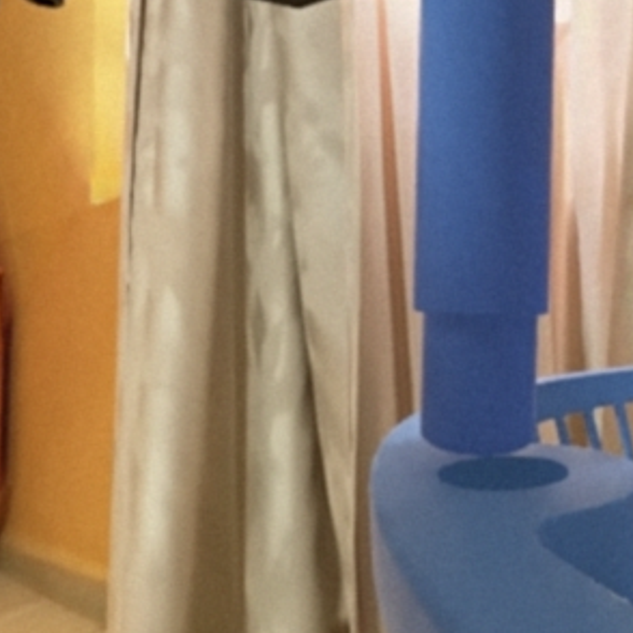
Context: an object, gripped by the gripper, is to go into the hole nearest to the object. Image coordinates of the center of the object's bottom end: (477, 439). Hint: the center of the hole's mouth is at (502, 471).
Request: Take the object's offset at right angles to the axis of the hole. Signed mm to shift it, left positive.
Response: -3 mm

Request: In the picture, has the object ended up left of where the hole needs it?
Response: Yes

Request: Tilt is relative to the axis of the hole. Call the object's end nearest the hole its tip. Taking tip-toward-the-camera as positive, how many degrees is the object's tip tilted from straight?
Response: -5 degrees

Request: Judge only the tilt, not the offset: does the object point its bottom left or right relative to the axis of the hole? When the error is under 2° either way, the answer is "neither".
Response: left

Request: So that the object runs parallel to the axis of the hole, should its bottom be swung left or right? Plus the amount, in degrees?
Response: right, 5°

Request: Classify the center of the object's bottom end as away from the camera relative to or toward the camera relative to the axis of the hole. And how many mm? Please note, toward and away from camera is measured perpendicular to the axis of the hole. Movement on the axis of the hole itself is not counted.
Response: away, 6 mm

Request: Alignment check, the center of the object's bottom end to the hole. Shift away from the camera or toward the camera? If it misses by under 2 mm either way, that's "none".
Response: toward

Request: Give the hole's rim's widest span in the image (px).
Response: 131 px

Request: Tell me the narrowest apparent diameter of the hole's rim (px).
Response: 34 px

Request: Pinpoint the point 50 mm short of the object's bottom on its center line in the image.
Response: (484, 120)

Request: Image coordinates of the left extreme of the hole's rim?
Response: (437, 473)

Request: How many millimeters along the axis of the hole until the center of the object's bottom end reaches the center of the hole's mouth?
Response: 3 mm

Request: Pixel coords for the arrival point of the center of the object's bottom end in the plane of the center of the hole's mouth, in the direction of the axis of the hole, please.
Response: (478, 461)

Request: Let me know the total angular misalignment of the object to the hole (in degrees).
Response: 7°
